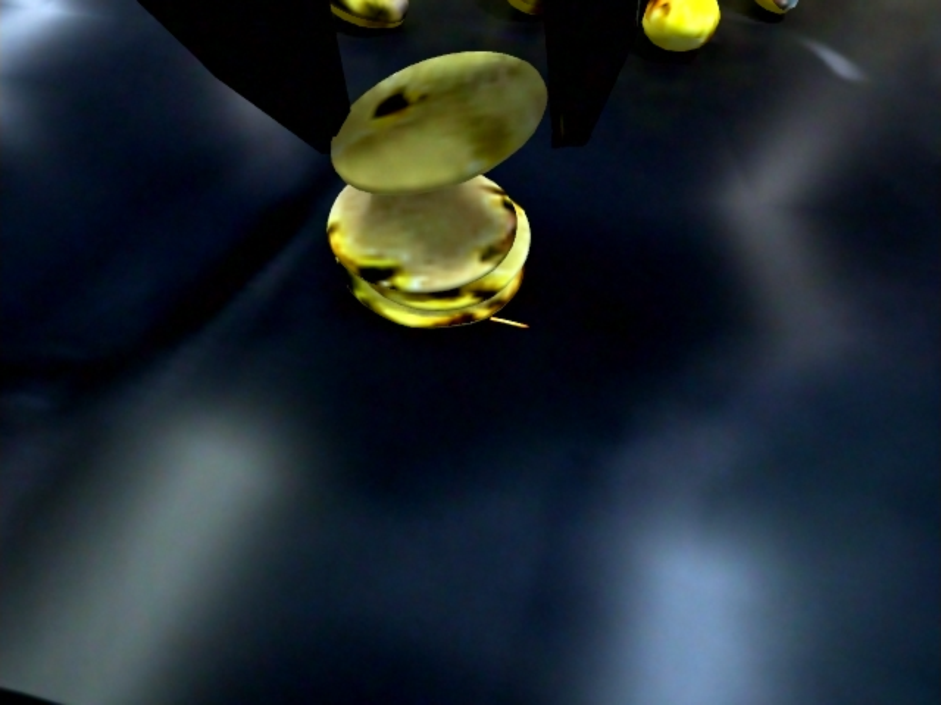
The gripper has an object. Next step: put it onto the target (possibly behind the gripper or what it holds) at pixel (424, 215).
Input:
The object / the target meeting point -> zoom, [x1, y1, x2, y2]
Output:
[260, 50, 650, 440]
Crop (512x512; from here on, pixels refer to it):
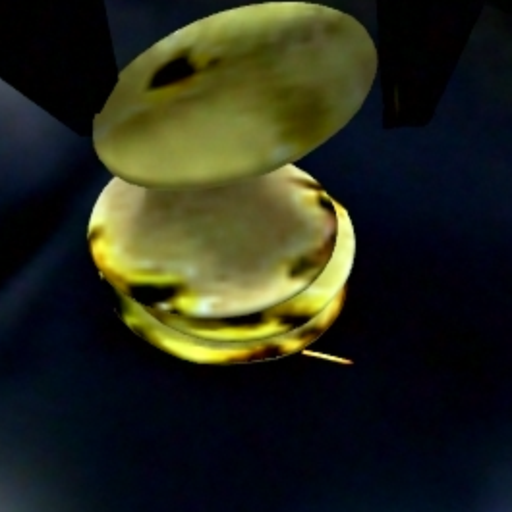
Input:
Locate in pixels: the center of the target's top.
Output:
(215,216)
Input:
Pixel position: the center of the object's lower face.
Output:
(234,104)
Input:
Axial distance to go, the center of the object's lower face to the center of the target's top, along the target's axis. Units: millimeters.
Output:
15.7 mm
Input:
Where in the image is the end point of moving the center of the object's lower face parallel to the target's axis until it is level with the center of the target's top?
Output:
(234,212)
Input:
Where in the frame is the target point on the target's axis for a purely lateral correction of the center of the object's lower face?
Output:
(211,109)
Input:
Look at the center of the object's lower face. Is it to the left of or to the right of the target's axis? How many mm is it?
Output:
right, 2.6 mm
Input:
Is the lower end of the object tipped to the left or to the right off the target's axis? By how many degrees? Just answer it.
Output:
right, 17°
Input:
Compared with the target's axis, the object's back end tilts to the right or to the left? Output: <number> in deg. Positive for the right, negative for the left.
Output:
-17
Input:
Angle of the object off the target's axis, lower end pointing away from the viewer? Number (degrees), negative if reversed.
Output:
-3
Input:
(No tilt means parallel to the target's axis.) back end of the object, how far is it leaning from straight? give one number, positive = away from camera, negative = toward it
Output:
+3°
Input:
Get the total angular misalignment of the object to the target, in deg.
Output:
17°
